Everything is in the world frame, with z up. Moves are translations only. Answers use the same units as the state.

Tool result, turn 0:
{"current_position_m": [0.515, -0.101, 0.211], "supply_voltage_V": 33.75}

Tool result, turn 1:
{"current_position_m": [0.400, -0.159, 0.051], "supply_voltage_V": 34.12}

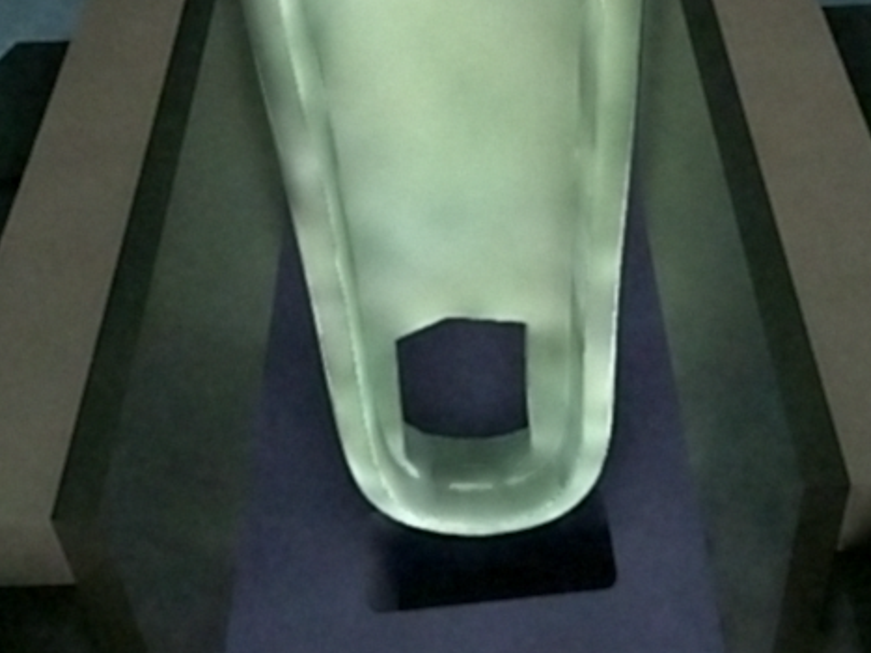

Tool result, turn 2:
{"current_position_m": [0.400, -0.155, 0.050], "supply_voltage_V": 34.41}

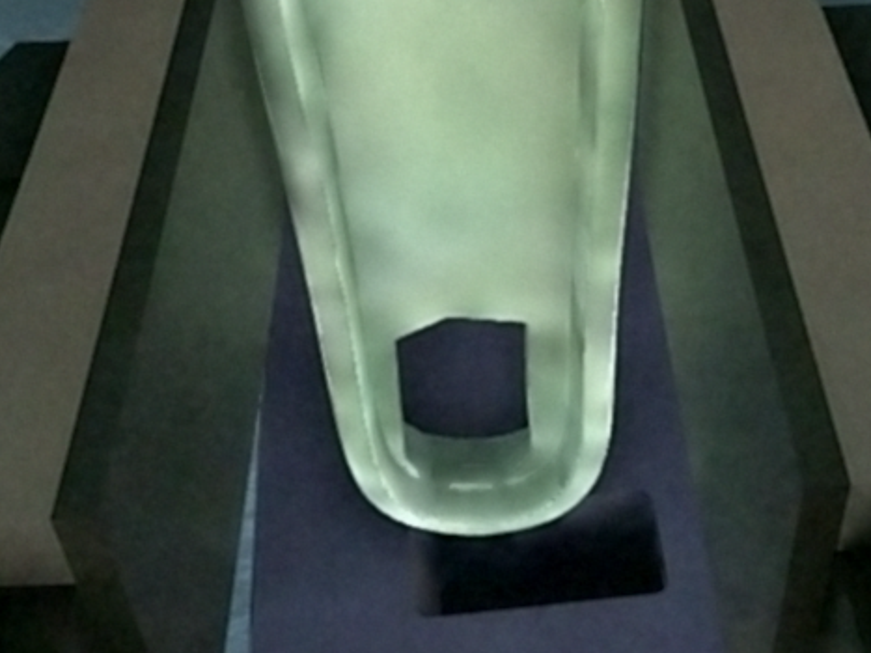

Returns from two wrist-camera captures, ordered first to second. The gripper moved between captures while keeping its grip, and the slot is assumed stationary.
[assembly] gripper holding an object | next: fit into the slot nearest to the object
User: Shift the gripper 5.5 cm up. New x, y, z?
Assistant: [0.400, -0.155, 0.105]
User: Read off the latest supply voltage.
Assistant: 34.41 V
